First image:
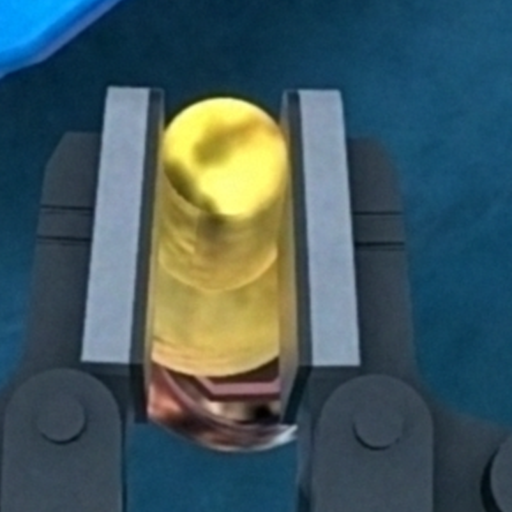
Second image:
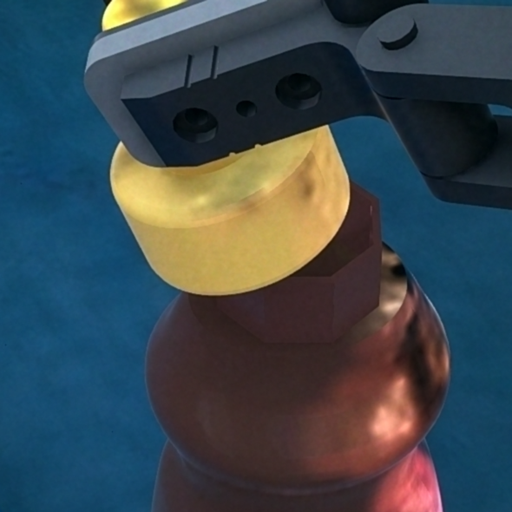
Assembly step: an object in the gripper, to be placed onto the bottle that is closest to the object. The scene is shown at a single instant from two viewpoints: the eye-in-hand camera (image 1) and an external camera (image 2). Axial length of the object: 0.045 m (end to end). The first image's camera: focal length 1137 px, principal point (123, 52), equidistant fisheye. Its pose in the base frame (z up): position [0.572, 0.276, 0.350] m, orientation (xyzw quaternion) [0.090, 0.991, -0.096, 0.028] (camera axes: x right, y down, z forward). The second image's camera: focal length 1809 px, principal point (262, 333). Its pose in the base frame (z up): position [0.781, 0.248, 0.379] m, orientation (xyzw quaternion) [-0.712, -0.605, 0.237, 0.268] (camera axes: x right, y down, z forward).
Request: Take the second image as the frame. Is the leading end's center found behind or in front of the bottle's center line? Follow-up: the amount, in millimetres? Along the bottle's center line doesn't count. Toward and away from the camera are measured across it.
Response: 5.2 mm in front
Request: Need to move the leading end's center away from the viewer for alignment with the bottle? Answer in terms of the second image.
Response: Yes
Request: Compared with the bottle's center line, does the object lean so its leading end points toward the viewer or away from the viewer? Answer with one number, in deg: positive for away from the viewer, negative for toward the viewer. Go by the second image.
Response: -2
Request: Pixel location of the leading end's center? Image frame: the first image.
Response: (211, 268)
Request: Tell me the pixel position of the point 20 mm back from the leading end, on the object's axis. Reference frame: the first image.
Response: (216, 225)
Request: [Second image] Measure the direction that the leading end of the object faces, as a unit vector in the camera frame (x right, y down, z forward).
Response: [0.32, 0.66, 0.68]
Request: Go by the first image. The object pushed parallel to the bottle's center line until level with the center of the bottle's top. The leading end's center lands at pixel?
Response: (211, 268)
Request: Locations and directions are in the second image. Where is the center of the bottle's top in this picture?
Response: (299, 222)
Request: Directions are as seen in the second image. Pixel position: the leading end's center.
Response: (249, 221)
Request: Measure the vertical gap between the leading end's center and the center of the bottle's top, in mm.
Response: 5.7
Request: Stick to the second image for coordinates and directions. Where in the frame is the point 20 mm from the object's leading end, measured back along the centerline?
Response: (207, 130)
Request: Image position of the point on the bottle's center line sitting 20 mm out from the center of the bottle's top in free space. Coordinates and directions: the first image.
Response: (248, 324)
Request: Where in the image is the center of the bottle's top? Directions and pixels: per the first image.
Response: (244, 318)
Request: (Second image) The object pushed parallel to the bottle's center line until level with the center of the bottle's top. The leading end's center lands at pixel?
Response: (249, 245)
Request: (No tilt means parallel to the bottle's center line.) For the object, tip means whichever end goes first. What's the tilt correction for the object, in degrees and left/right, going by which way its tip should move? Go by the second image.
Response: 18° left
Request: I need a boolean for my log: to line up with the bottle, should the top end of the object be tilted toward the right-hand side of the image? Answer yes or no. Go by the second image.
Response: yes
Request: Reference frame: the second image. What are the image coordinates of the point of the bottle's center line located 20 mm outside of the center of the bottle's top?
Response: (299, 133)
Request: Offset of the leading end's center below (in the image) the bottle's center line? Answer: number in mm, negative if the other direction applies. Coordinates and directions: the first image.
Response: -8.2
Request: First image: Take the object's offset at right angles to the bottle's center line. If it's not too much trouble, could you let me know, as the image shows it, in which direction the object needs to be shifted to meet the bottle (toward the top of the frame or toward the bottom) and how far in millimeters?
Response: Toward the bottom of the frame, 8.2 mm
